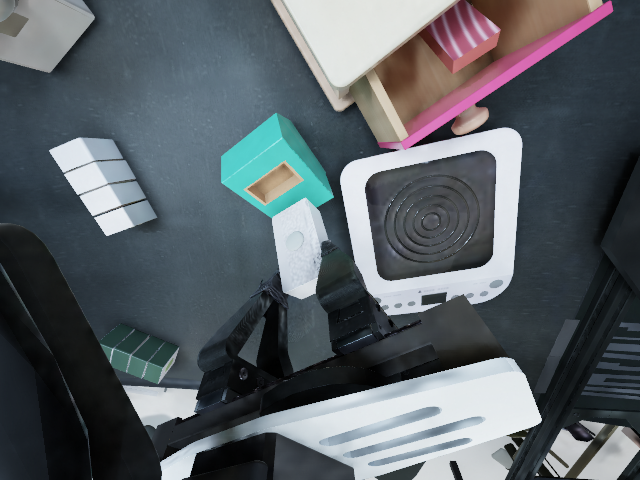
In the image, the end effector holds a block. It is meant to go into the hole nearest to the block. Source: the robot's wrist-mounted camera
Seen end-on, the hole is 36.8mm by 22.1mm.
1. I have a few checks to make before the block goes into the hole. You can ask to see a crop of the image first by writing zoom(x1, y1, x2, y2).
zoom(170, 100, 400, 330)
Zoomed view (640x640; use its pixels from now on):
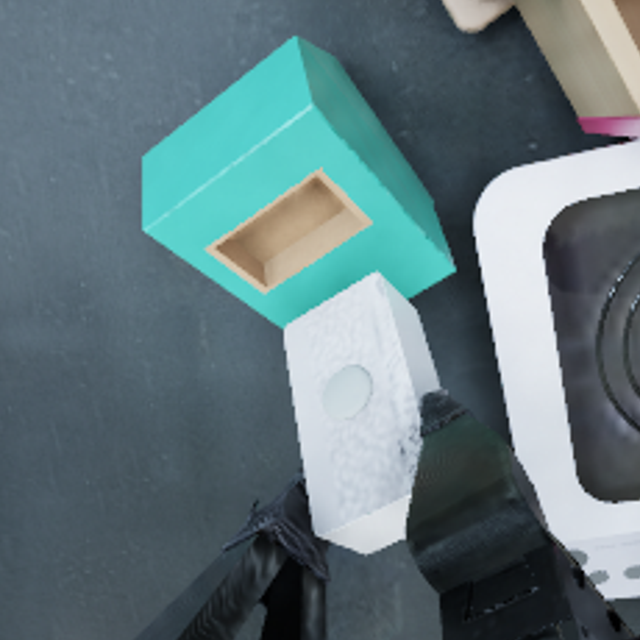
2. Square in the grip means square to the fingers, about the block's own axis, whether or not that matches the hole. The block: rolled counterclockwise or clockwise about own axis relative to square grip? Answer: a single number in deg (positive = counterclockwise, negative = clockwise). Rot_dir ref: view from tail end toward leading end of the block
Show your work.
Across its leading end, its midline runs from (304, 342) to (397, 288)
Square in the fingers, that would run from (304, 342) to (397, 288)
So it's rolled about 0°
Answer: 0
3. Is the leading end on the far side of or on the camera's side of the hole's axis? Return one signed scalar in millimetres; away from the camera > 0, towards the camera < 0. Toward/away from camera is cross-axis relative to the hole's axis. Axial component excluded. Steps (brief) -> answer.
Leading end at (349, 315), hole at (290, 235)
Gap along the axis ≈ 10.6 mm
Pushed straight in, it lands at (344, 291)
Its miss has a component of 63.9 px away from the camera
Scale that way ≈ 2.43 px/mm
Offset = 63.9 / 2.43 = 26.3 mm
Answer: 26.3
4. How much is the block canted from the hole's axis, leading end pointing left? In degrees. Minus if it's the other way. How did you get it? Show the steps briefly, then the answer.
Leading end at (349, 315)
50 mm back along its center line: (381, 454)
If it were straight, that would be at (381, 453)
The difference has a component of 0.6 px left
At about 3.72 px/mm, that's 0.6 / 3.72 = 0.2 mm
Its tail end leans asin(0.2 / 50) = 0° that way
Answer: 0
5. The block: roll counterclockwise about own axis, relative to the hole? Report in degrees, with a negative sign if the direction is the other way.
-1
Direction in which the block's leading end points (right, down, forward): [-0.22, -0.81, 0.55]
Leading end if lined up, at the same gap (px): (294, 261)
